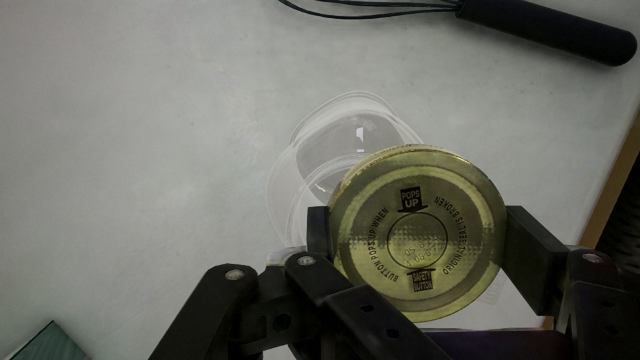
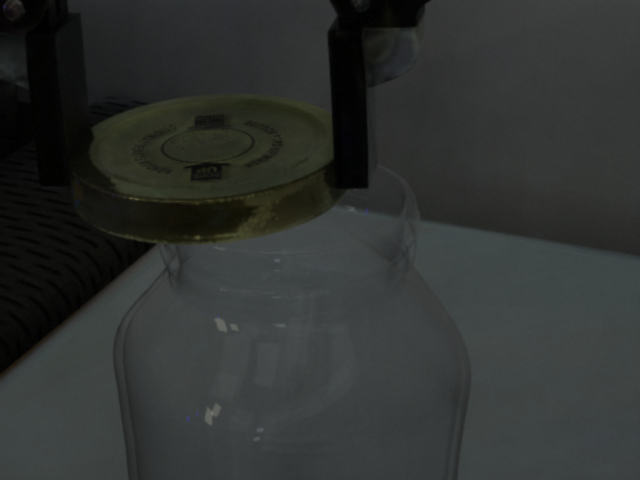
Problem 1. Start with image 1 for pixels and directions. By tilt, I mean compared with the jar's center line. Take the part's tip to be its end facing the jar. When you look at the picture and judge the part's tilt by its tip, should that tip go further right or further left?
The tip should go further right.
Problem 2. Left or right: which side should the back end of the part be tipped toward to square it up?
Left
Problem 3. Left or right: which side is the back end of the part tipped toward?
Right
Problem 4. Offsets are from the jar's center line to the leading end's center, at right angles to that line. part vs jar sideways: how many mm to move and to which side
17.4 mm, left
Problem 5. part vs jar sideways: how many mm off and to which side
17.4 mm, right
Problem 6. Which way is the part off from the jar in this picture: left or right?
right
